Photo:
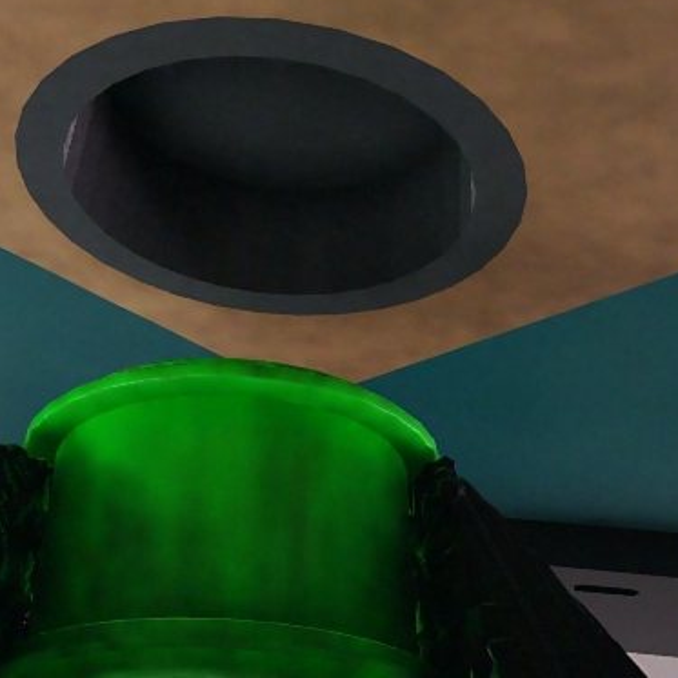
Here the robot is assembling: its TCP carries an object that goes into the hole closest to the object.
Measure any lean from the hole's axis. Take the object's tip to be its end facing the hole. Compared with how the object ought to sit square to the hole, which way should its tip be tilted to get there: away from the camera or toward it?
Toward it

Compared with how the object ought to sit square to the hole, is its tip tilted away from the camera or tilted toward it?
Away from the camera

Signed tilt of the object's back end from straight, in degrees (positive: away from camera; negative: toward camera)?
-4°

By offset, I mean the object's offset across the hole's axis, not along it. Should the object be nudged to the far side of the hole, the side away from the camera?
No

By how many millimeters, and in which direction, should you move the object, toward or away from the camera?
9.4 mm toward the camera

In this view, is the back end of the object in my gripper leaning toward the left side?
No
